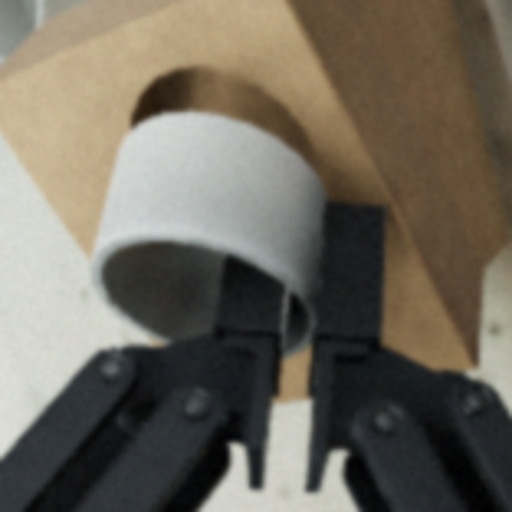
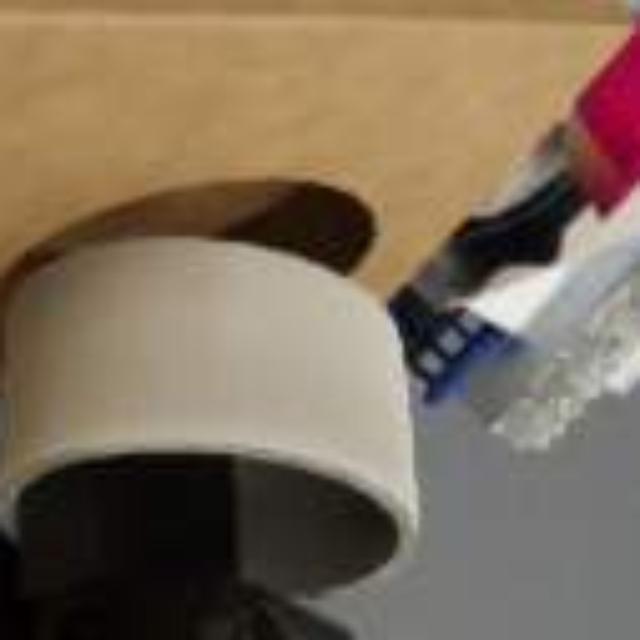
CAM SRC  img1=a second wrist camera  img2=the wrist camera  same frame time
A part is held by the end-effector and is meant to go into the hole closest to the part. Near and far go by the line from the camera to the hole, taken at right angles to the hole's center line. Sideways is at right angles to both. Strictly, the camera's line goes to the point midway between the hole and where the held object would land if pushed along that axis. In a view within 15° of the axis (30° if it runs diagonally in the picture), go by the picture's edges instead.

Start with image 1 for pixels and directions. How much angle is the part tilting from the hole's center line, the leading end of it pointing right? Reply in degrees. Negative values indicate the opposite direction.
-13
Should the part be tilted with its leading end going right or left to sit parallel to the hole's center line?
Right
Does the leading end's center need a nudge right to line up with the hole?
No
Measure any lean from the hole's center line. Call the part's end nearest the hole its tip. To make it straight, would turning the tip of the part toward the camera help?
No
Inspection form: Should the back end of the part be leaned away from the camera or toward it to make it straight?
The back end should be leaned 14° toward the camera.
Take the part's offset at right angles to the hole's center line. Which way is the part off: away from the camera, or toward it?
toward
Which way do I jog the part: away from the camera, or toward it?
away
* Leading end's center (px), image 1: (224, 191)
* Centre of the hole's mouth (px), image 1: (227, 174)
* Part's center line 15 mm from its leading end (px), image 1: (209, 287)
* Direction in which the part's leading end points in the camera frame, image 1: [0.05, -0.76, 0.65]
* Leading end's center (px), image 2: (208, 340)
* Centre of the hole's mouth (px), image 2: (190, 273)
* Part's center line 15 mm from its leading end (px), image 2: (209, 500)
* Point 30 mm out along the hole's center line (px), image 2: (302, 607)
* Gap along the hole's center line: 5.5 mm
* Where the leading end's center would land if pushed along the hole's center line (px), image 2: (188, 283)
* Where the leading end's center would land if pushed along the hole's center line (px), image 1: (235, 168)
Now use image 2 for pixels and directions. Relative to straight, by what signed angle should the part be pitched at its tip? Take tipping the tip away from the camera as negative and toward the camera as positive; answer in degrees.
+12°
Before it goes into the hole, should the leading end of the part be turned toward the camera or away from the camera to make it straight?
toward
